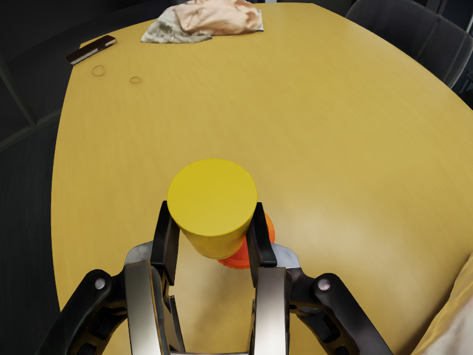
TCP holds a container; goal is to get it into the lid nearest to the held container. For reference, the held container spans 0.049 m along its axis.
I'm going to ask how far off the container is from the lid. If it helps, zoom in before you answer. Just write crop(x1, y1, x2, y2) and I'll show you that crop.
crop(120, 150, 320, 350)
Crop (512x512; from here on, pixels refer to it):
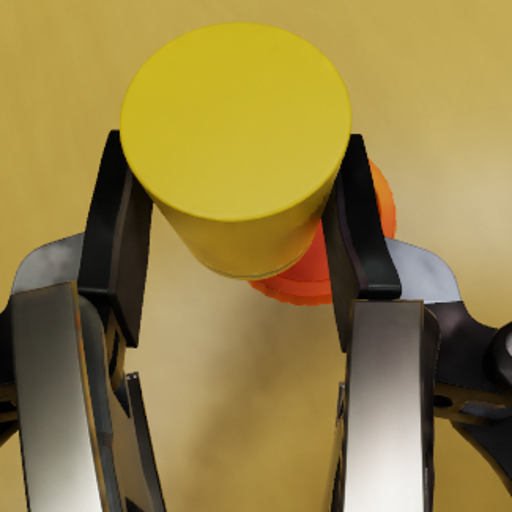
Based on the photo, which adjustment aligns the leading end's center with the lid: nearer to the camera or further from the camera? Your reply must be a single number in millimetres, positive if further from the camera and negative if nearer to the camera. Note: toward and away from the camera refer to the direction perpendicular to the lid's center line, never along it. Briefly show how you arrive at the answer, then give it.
Leading end at [248, 214], lid at [309, 212]
Gap along the axis ≈ 13.7 mm
Pushed straight in, it lands at [251, 232]
Its miss has a component of 17.4 px nearer to the camera
Scale that way ≈ 3.44 px/mm
Offset = 17.4 / 3.44 = 5.1 mm
Final answer: 5.1
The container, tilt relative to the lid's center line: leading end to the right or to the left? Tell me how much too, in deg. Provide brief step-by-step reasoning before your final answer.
Leading end at [248, 214]
30 mm back along its center line: [240, 159]
If it were straight, that would be at [238, 162]
The difference has a component of 2.4 px to the right
At about 4.89 px/mm, that's 2.4 / 4.89 = 0.5 mm
Its tail end leans asin(0.5 / 30) = 1° that way, so its leading end points to the left
Final answer: 1 deg left
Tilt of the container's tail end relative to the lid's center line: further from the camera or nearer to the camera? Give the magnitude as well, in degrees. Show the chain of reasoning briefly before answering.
If it were straight, the container would be seen about 21° from end-on
It's seen about 22° from end-on
Its tail end leans 22 - 21 = 1° further from the camera, so its leading end points nearer to the camera
Final answer: 1 deg further
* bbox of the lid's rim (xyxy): [238, 148, 380, 281]
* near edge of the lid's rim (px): [314, 281]
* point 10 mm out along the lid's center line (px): [309, 198]
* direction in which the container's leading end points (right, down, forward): [-0.02, 0.59, 0.81]
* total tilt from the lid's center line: 2 deg
